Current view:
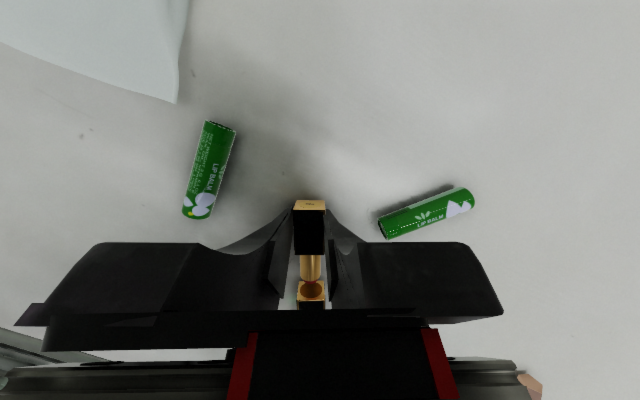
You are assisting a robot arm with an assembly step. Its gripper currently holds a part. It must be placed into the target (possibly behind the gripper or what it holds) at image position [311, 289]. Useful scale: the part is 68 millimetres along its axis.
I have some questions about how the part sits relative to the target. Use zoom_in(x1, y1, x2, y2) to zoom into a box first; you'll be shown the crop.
zoom_in(260, 190, 370, 300)
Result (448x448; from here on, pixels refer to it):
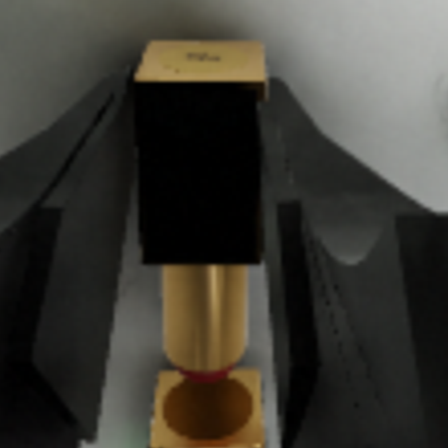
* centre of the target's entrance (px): (207, 405)
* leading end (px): (205, 363)
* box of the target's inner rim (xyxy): [161, 373, 253, 441]
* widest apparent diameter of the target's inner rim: 92 px
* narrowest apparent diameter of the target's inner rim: 67 px
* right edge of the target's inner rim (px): (254, 402)
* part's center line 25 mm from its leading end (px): (204, 261)
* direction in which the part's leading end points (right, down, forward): [-0.01, 0.95, 0.30]
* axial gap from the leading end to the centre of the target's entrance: 7.9 mm
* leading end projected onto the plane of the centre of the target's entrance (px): (206, 395)
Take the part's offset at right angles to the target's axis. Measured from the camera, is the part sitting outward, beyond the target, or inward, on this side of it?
Outward
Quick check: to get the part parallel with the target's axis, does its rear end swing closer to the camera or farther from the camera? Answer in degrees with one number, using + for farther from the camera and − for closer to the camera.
+2
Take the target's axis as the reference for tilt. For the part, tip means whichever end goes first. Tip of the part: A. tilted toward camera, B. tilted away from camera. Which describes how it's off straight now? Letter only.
B
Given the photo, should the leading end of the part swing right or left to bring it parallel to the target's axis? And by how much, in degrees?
1 deg right
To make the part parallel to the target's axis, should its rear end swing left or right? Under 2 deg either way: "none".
none
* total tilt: 3 deg
